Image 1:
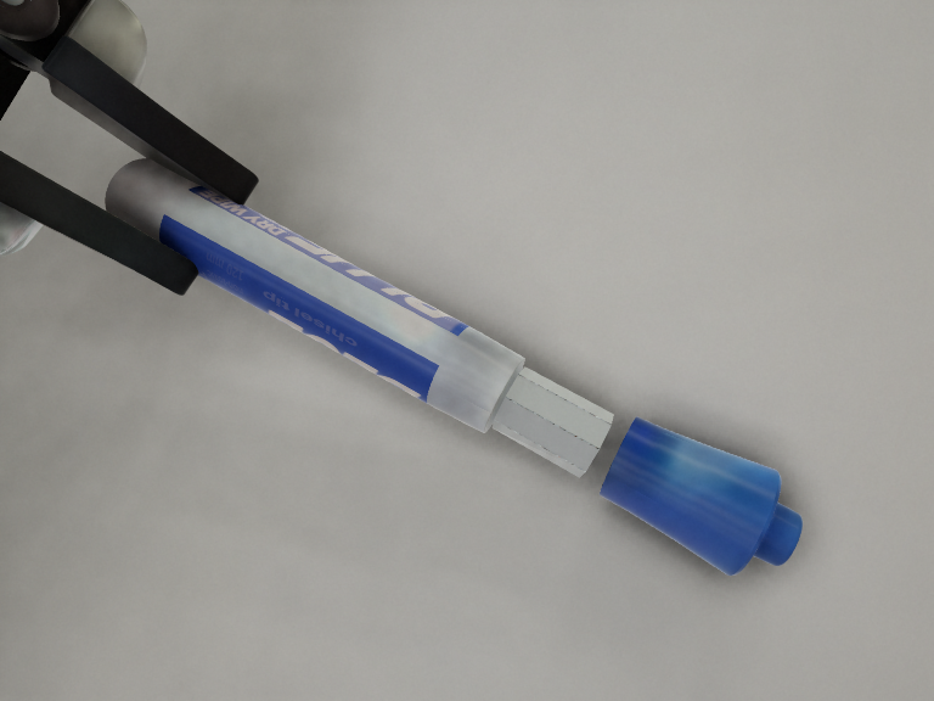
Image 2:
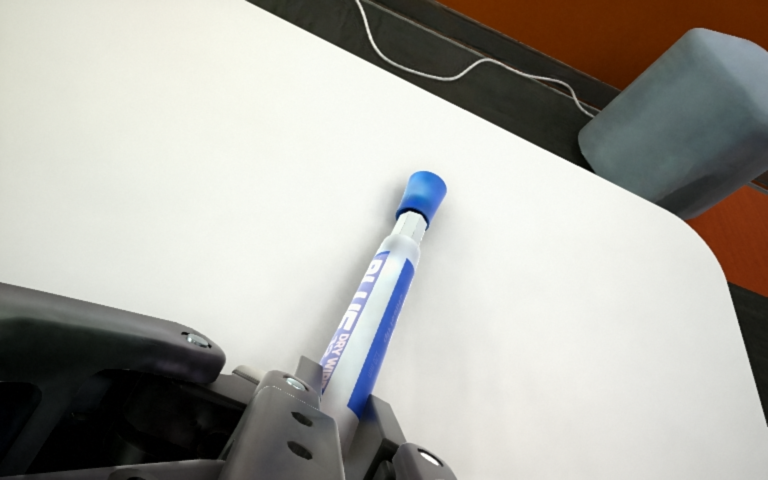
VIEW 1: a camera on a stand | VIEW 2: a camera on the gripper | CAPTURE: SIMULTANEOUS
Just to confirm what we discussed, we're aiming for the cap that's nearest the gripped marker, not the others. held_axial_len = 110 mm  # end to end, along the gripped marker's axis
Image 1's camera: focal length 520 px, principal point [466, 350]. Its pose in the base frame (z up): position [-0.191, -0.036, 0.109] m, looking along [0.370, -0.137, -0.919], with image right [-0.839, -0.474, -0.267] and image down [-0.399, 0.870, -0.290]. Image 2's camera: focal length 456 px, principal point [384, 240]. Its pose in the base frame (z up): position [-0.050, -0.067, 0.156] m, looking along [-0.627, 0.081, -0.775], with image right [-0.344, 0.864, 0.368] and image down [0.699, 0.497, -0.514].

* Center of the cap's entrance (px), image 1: [618, 455]
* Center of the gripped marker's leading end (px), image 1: [596, 446]
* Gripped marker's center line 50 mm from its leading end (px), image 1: [367, 319]
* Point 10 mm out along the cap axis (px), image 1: [567, 430]
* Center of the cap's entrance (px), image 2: [412, 220]
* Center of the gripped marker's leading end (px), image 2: [412, 223]
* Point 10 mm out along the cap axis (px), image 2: [405, 235]
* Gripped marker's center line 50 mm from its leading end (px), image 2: [377, 303]
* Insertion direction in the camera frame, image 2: [0.35, -0.70, 0.62]
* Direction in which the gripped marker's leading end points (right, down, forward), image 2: [0.29, -0.58, 0.76]
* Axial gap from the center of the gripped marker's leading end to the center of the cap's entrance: 4 mm
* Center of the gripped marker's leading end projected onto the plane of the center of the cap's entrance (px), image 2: [415, 217]
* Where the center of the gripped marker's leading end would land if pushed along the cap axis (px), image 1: [617, 456]

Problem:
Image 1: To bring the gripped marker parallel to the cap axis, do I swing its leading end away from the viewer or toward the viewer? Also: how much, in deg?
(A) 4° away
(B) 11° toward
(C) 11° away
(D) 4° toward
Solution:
B

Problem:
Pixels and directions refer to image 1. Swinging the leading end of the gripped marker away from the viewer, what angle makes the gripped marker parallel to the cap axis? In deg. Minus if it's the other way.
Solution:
-11

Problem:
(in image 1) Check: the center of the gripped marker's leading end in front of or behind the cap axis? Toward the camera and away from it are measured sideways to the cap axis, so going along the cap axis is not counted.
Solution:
In front

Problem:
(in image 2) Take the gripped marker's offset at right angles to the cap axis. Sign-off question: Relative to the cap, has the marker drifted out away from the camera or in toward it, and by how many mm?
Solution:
In toward the camera, 2 mm

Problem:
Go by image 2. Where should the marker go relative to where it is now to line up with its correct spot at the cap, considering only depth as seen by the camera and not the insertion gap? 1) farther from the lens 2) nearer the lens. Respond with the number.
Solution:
1
